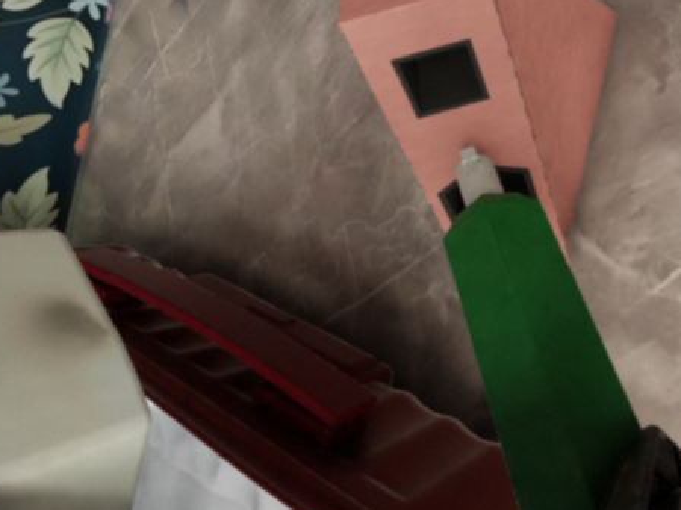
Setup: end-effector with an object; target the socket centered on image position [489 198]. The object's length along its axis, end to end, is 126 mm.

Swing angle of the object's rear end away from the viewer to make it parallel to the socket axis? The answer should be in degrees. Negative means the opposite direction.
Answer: -3
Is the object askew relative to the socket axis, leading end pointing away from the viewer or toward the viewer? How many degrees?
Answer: Toward, 3 degrees
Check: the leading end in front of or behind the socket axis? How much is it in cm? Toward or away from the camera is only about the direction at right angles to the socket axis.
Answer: In front, 2.85 cm
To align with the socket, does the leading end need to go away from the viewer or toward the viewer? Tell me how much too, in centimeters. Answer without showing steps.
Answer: Away, 2.85 cm
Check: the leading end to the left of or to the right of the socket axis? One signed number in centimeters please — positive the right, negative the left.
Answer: -0.36
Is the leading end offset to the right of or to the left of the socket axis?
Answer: Left
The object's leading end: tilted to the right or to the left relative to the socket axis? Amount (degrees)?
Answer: Left, 9 degrees
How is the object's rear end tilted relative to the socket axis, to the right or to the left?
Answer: Right
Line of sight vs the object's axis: 50 degrees
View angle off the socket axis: 49 degrees
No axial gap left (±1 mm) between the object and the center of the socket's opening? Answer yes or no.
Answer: No
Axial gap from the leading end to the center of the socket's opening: 1.17 cm
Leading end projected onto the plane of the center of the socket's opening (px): (470, 142)
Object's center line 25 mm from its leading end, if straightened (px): (482, 232)
